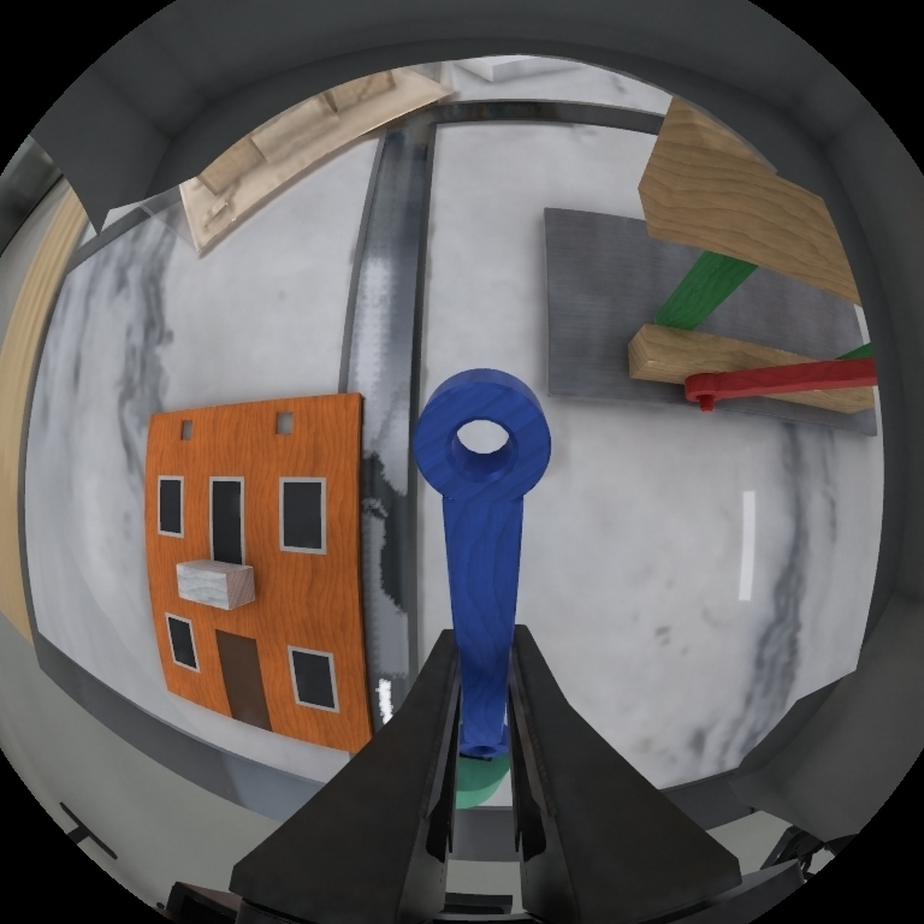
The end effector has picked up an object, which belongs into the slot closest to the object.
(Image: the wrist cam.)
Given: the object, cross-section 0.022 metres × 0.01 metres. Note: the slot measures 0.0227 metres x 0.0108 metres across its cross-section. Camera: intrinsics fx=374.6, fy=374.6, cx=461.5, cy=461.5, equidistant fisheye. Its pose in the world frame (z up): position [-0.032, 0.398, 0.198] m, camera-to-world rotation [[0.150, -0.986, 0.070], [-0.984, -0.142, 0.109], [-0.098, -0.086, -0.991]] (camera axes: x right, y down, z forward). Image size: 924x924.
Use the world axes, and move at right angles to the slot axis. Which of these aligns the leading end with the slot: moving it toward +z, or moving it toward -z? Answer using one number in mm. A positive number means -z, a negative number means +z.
+1

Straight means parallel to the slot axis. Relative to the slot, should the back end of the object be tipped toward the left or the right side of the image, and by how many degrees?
Toward the right side, 6 degrees

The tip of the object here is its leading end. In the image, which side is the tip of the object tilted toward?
Right

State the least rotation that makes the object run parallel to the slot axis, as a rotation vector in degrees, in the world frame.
[3, 5, -6]

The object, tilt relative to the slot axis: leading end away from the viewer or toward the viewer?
away

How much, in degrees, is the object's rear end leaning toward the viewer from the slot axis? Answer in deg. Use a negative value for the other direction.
+5

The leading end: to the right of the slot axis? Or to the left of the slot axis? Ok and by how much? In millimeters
right, 8 mm

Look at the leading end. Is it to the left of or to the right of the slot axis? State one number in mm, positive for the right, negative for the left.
+8

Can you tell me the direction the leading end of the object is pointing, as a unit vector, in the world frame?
[-0.84, -0.12, -0.54]
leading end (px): [483, 747]
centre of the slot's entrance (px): [464, 746]
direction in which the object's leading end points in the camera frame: [0.04, 0.89, 0.46]
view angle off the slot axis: 23 degrees
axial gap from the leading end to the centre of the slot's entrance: 3 mm
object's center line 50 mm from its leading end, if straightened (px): [502, 693]
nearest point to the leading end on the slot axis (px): [465, 743]
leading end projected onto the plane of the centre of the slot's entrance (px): [482, 750]
